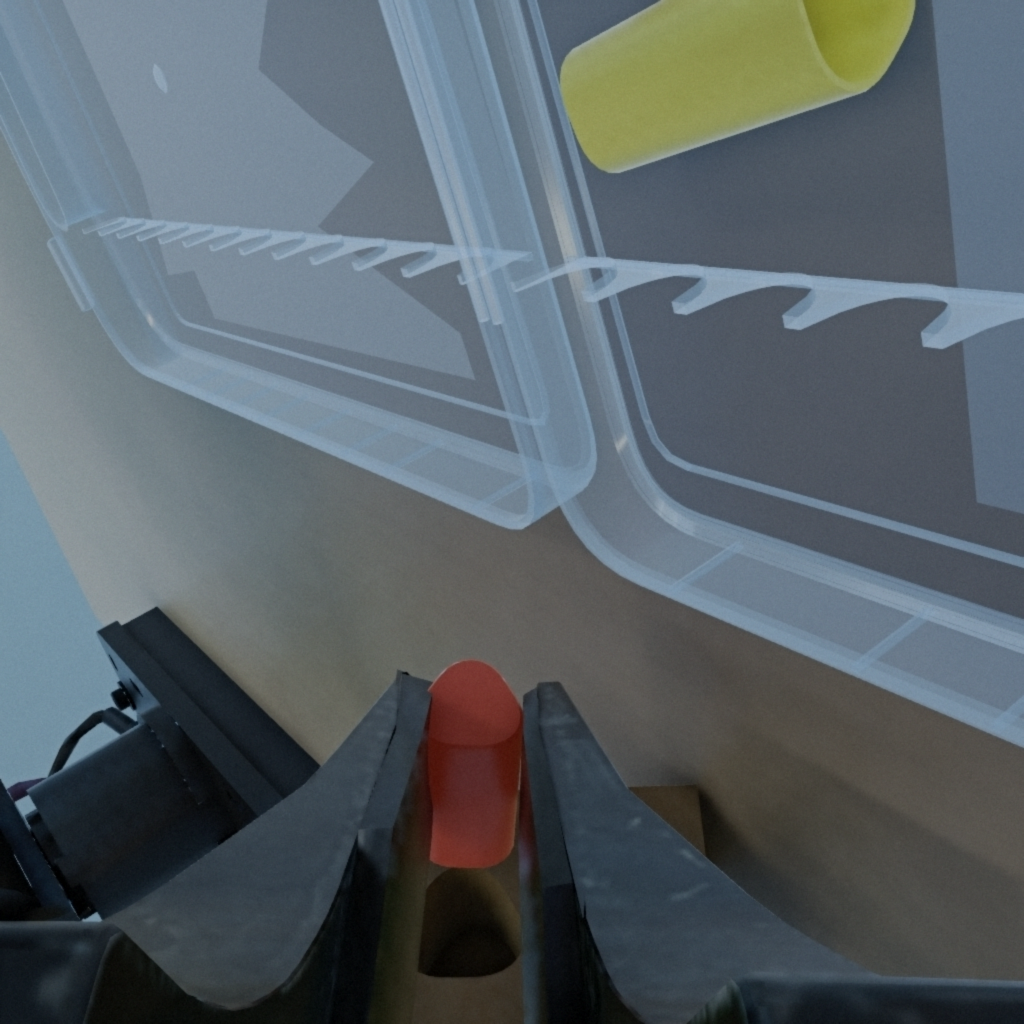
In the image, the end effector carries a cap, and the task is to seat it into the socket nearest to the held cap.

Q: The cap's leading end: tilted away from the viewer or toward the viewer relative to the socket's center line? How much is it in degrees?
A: 8.4° away
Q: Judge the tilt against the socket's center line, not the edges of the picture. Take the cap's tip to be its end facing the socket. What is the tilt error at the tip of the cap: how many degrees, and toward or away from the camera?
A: 8.4° away from the camera
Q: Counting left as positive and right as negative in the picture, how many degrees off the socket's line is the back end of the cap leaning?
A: -4.8°
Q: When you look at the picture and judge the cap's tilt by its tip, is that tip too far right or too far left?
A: The tip is too far left.
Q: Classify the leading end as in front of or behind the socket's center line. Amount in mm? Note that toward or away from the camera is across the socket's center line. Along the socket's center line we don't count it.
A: 1.9 mm behind
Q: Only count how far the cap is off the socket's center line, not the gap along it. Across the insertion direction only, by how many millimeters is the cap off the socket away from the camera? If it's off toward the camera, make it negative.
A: +1.9 mm
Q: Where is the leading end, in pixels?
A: (466, 828)
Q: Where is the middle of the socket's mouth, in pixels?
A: (462, 924)
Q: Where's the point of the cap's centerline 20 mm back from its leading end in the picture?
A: (468, 757)
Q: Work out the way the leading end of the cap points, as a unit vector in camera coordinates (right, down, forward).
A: [-0.04, 0.64, 0.77]
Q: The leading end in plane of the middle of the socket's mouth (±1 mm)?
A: No
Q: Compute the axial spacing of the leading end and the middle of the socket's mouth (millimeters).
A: 21.3
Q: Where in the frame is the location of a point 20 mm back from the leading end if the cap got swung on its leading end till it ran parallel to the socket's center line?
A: (451, 739)
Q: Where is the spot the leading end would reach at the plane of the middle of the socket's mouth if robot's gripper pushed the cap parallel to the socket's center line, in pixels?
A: (480, 908)
